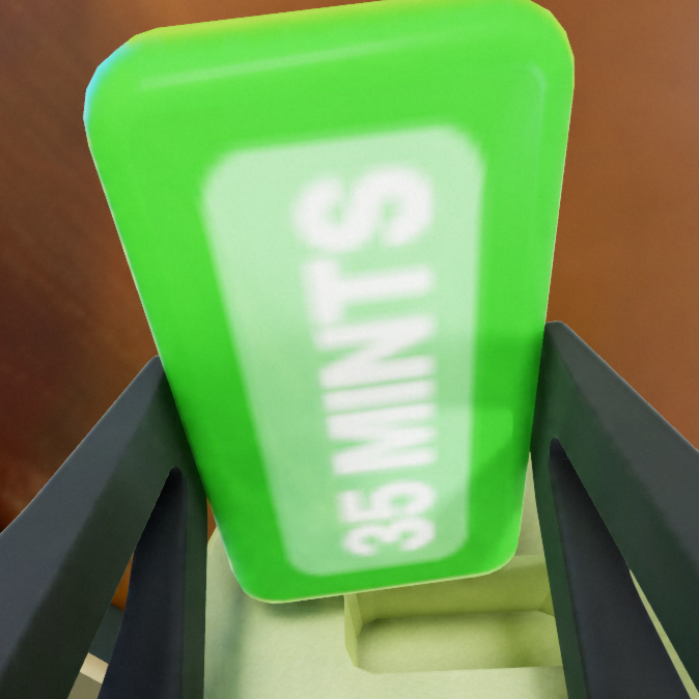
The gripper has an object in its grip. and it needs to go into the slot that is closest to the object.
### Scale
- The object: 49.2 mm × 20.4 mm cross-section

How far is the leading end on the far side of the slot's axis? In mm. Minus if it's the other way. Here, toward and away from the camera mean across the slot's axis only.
4
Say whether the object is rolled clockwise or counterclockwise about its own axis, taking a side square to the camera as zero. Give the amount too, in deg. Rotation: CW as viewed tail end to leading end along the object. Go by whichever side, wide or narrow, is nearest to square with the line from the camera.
counterclockwise, 3°
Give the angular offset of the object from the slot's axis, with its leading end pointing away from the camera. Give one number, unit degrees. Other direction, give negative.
-19
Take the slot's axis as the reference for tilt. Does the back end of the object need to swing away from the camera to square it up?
No
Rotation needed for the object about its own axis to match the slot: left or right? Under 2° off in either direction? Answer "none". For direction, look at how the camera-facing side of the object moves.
left
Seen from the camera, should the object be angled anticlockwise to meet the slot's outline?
No
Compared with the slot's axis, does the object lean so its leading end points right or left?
right
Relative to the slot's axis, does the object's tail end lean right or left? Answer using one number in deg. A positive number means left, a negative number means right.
4
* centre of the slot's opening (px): (475, 611)
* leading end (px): (375, 557)
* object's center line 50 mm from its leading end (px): (349, 301)
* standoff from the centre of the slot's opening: 12 mm
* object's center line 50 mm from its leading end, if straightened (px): (356, 388)
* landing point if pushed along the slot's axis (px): (378, 581)
